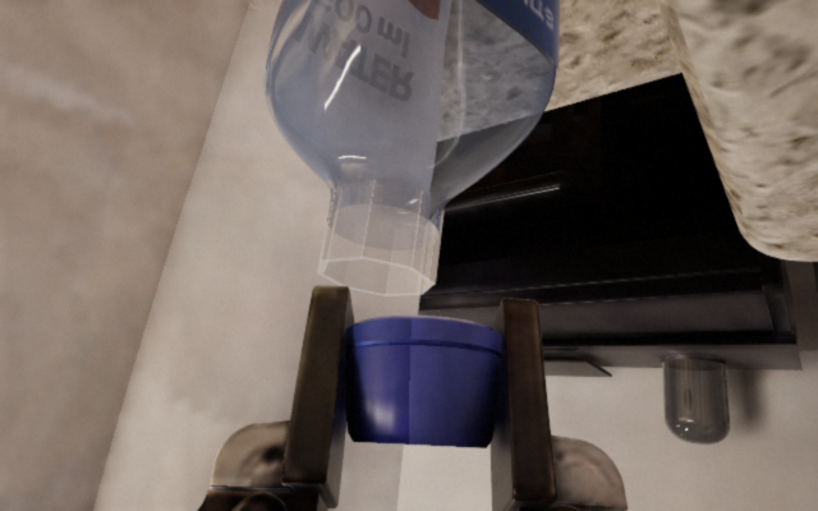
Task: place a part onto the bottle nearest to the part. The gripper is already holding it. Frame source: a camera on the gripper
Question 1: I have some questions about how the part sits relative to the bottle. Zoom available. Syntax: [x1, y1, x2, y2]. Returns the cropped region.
[220, 151, 580, 511]
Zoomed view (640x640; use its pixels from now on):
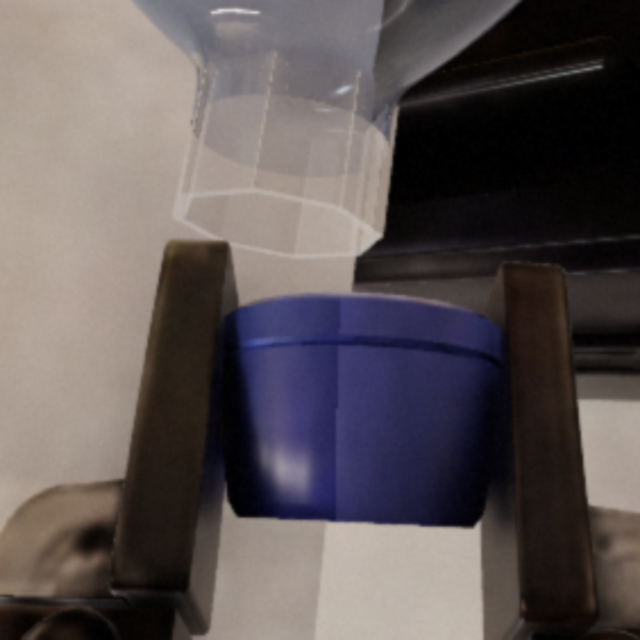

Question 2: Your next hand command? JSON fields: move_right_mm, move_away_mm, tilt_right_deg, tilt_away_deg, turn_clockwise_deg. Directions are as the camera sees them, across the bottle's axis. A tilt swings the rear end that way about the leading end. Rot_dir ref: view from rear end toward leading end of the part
{"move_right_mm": -11.5, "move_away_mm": 3.5, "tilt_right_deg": -5, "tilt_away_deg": 0, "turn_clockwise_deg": 0}
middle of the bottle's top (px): [276, 227]
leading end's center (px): [361, 322]
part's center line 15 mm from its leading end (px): [356, 458]
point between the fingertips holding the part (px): [361, 294]
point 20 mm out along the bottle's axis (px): [250, 392]

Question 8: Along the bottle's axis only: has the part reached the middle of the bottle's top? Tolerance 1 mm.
no
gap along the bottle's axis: 0.011 m
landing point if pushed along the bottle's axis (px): [372, 231]
